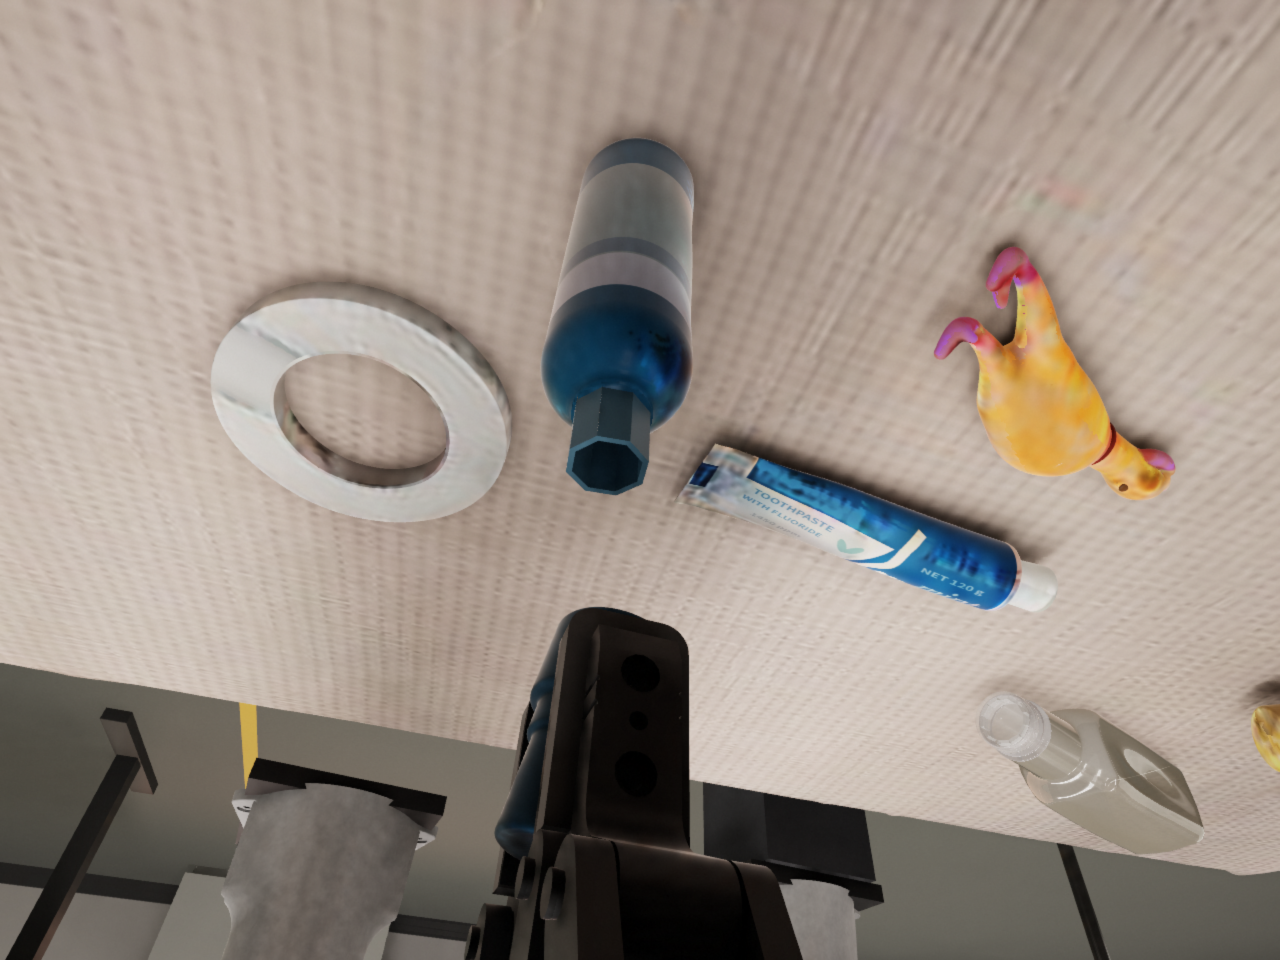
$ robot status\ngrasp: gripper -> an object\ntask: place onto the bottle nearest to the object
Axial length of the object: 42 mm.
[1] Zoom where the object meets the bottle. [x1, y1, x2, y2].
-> [460, 370, 800, 710]
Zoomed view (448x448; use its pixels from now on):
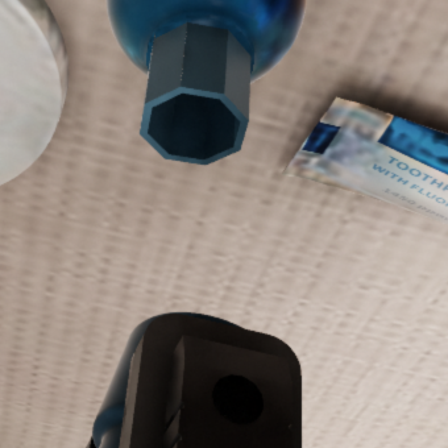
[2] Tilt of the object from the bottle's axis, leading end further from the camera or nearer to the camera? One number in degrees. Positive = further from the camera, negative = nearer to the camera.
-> 4
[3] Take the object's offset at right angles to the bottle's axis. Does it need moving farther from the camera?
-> No.
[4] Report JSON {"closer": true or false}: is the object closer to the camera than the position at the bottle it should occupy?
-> {"closer": false}
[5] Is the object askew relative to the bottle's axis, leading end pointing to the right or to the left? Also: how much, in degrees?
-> right, 12 degrees
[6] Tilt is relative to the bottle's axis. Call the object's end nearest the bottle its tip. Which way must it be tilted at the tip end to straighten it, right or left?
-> left
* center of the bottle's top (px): [192, 128]
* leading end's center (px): [205, 359]
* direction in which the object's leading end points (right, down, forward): [0.24, -0.65, 0.73]
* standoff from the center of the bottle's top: 37 mm
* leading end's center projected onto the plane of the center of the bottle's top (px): [218, 177]
